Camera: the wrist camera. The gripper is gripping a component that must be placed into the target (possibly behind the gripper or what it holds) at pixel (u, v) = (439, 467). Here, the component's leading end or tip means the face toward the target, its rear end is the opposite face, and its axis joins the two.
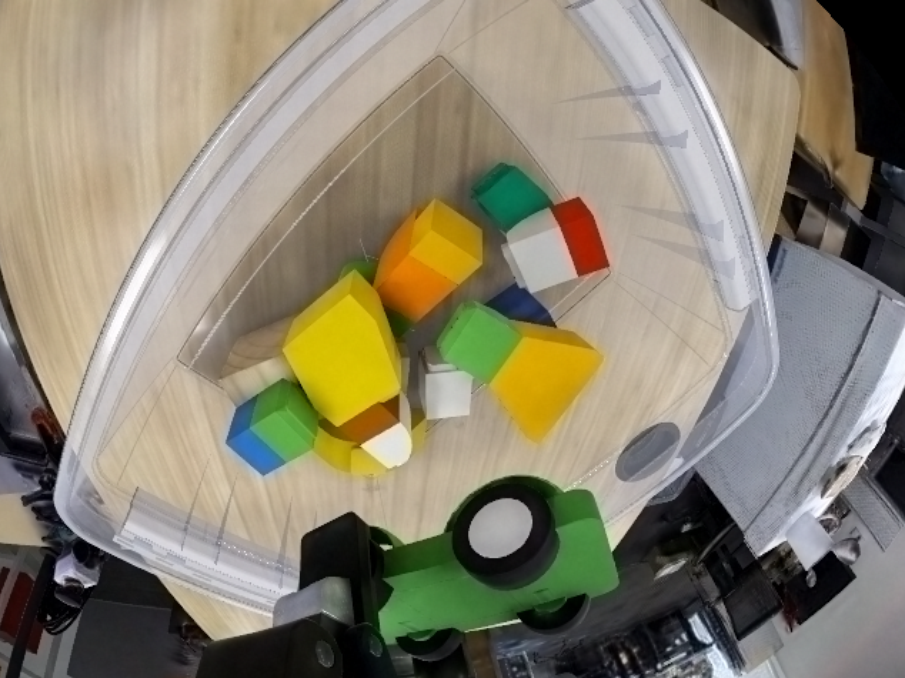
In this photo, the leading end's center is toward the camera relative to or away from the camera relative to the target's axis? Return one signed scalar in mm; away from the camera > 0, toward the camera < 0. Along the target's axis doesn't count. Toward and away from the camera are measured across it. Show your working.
Leading end at (457, 543), target at (439, 467)
Gap along the axis ≈ 27.1 mm
Pushed straight in, it lands at (441, 484)
Its miss has a component of 17.3 px away from the camera
Scale that way ≈ 1.75 px/mm
Offset = 17.3 / 1.75 = 9.9 mm
=> 9.9
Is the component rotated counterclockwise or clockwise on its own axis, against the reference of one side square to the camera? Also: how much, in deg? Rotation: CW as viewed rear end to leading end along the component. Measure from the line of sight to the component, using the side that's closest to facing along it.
23 degrees counterclockwise
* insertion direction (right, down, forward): [-0.13, -0.61, 0.78]
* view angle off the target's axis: 48 degrees
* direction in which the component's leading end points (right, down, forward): [0.02, -0.64, 0.77]
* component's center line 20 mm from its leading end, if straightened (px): (470, 595)
